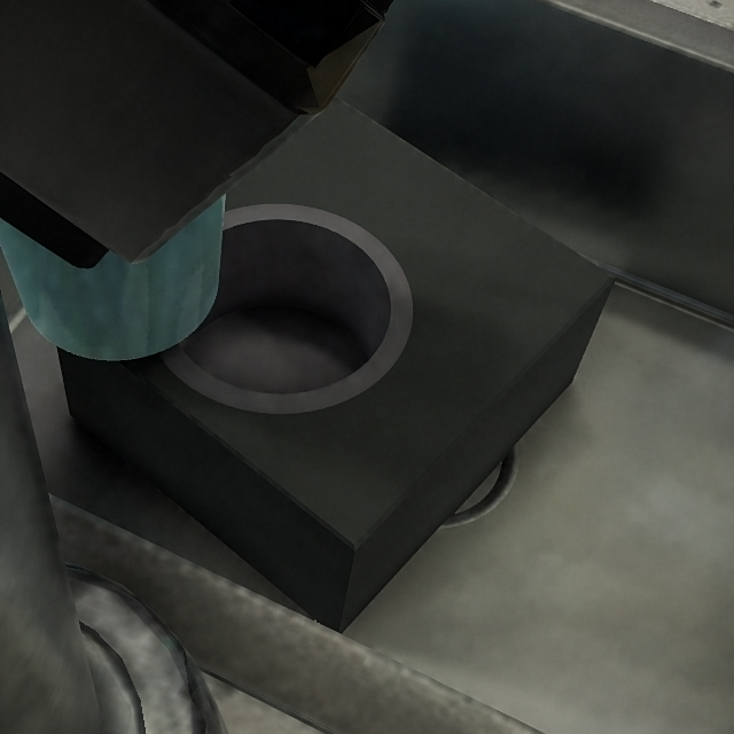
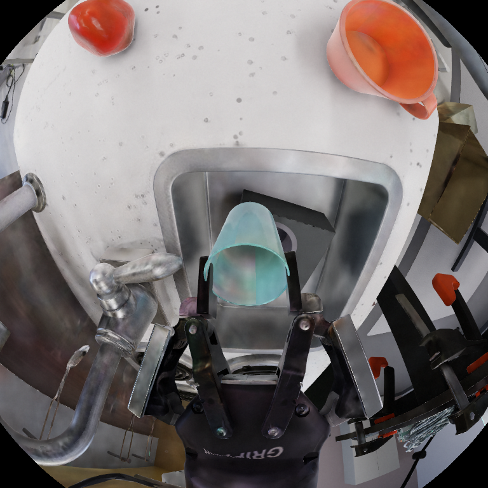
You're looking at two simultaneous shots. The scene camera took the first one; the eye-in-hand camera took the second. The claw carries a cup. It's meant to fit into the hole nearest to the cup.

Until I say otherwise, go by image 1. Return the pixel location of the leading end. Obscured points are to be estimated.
[121, 285]

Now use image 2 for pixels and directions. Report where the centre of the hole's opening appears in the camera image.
[267, 247]

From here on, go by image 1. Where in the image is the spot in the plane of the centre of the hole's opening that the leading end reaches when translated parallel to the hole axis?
[123, 302]

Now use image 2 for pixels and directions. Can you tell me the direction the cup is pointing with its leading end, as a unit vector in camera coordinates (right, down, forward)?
[0.05, -0.55, 0.84]

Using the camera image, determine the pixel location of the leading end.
[250, 223]

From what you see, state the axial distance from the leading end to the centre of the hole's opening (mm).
6 mm

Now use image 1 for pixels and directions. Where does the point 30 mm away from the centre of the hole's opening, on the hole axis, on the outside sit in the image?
[286, 202]

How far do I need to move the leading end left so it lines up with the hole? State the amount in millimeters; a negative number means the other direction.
-32

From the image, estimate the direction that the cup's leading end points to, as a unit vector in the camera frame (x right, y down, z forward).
[-0.08, 0.58, 0.81]

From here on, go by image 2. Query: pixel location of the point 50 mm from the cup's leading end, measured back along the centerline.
[248, 260]

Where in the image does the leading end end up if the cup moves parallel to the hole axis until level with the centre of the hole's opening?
[250, 219]

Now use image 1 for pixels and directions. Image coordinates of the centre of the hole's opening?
[280, 302]

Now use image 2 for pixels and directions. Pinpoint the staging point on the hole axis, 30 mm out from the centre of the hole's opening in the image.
[268, 269]
